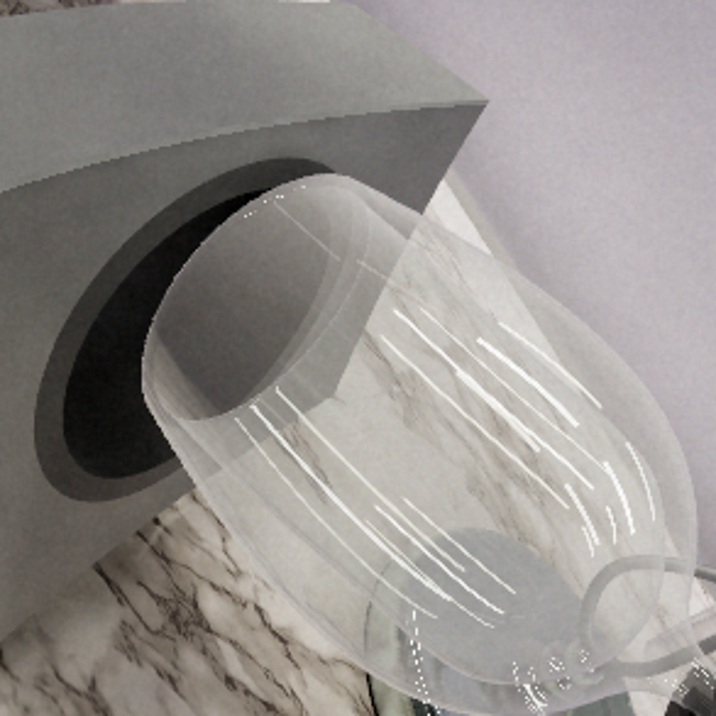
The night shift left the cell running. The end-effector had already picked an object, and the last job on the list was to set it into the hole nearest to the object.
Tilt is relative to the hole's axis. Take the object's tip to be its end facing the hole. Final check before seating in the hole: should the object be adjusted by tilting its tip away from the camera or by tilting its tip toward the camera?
It should be adjusted by tilting its tip 3.5° toward the camera.

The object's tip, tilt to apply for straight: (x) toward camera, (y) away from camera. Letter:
x

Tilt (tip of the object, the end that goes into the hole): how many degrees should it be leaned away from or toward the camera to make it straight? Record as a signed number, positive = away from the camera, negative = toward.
-3.5°

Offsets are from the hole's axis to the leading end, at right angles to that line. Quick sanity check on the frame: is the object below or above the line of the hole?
Above

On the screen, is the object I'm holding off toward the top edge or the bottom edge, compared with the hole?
top

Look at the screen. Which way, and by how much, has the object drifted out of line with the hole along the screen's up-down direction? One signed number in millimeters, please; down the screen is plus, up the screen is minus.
-12.9 mm

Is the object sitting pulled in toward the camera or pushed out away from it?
Pulled in toward the camera, 3.8 mm.
